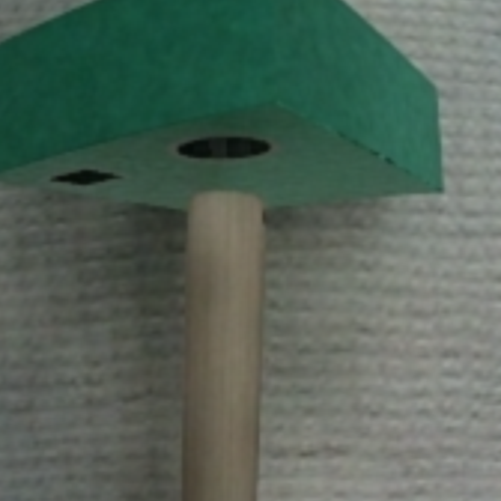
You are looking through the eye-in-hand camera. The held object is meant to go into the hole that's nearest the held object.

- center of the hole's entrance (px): [223, 148]
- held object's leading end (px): [227, 195]
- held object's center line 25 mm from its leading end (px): [224, 309]
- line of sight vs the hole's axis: 76.1°
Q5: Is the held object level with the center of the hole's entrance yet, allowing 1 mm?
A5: no
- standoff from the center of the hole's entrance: 12.9 mm
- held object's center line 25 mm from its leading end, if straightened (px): [230, 309]
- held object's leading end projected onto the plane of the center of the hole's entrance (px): [225, 138]
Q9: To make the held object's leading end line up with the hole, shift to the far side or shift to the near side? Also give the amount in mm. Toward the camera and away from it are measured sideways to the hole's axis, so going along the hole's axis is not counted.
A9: Hard to tell from this view: probably between 6.0 mm to the far side and 18.0 mm to the far side. A closer look or another angle would help.
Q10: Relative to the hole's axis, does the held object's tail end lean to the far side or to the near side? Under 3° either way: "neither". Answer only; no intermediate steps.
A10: neither
